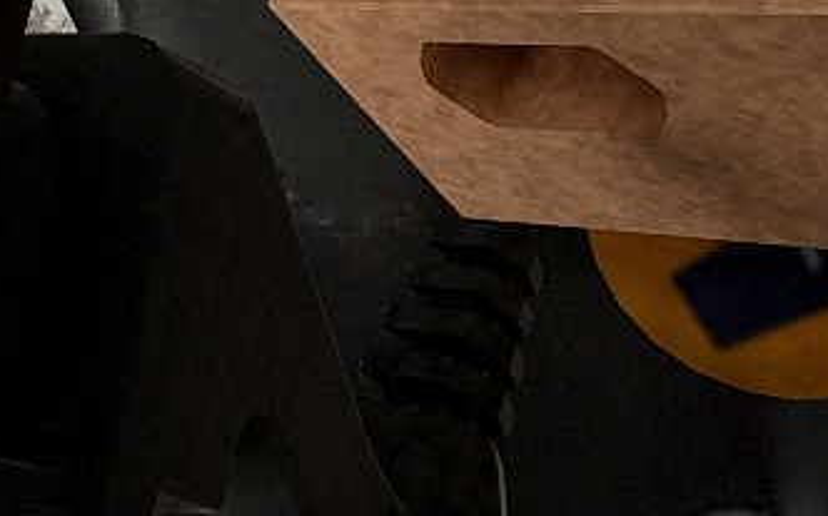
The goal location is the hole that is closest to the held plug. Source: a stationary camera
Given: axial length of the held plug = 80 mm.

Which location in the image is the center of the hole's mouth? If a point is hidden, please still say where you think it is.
(541, 88)
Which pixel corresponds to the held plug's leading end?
(488, 247)
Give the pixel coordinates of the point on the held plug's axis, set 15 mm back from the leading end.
(434, 397)
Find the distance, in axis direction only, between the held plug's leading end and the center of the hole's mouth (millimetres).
15.8
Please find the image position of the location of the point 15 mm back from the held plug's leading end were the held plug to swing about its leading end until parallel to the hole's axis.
(434, 397)
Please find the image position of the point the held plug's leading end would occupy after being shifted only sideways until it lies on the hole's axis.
(487, 235)
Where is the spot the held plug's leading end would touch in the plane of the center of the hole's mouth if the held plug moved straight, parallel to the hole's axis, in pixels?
(541, 102)
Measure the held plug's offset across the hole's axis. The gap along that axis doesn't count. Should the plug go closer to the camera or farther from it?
Closer
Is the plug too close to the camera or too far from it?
Too far
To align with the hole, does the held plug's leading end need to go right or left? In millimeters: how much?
0.5 mm left
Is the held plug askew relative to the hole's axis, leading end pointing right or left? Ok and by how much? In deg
0°
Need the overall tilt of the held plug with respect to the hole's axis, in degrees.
1
